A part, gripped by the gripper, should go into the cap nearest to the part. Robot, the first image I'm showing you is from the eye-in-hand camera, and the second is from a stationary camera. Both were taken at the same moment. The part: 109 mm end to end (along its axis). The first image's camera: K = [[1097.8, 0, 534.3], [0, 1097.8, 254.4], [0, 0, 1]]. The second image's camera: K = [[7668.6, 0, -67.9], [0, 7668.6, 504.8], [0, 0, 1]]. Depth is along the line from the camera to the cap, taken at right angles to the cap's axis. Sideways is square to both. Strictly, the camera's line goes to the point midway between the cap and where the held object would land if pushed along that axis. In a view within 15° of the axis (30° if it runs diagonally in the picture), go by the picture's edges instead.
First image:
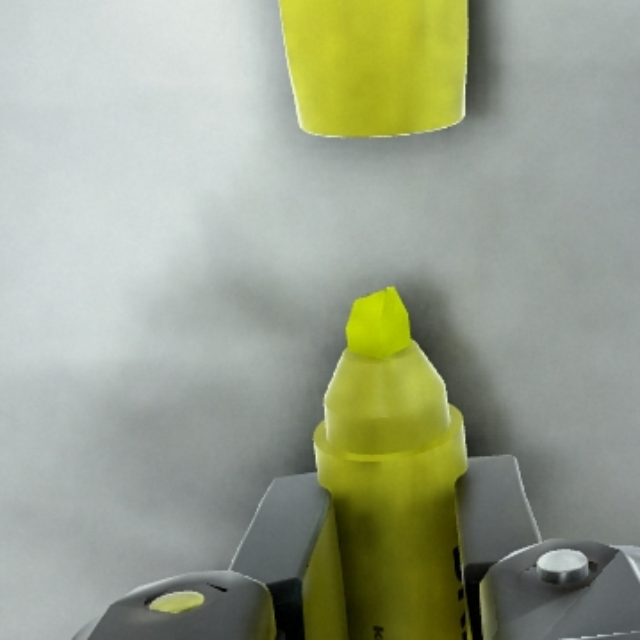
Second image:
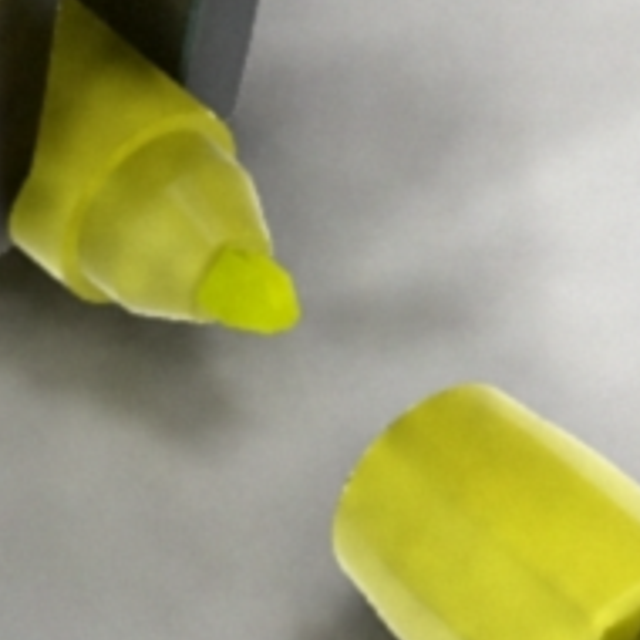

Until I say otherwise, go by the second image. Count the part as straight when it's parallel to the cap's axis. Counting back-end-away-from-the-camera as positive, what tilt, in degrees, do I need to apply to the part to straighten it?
2 degrees

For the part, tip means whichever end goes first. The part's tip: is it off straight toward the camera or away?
Away, by 2°.

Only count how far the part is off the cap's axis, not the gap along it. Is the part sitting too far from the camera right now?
Yes

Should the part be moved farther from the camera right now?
No

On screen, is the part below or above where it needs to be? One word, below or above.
above

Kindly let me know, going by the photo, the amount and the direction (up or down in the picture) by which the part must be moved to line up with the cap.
Down, 1.8 mm

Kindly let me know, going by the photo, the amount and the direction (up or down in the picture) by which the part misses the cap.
Up, 1.8 mm
